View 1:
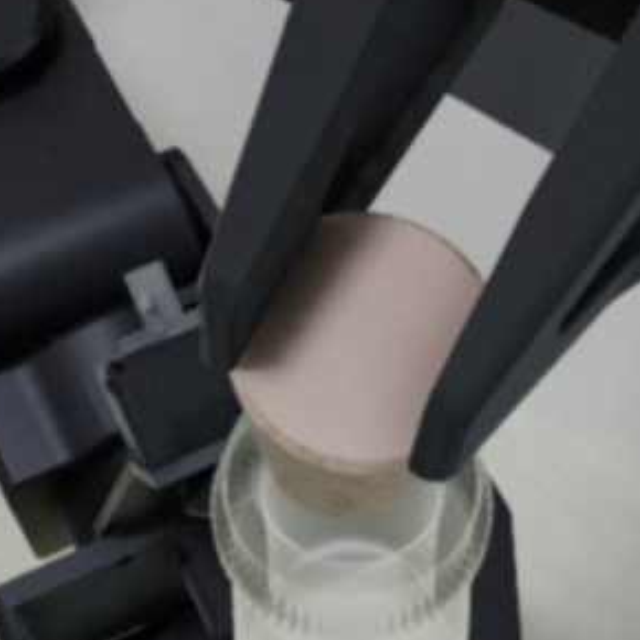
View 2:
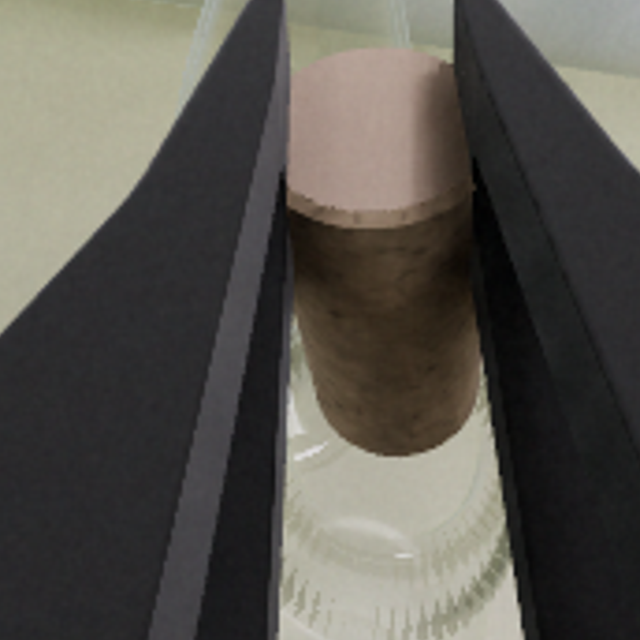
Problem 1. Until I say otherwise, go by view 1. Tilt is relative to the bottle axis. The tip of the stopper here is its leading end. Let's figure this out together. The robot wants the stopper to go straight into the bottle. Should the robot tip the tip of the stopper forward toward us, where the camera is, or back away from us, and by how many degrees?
Forward toward us, 12 degrees.

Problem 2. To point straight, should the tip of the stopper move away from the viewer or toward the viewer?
toward

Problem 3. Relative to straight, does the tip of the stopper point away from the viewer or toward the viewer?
away

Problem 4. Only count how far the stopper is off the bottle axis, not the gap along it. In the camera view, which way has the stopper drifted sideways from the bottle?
To the left

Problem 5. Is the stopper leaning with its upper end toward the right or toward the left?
Its upper end is leaning toward the right.

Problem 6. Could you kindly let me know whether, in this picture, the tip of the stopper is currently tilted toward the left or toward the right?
The tip is tilted toward the left.

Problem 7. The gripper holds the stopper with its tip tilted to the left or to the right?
The tip is tilted to the left.
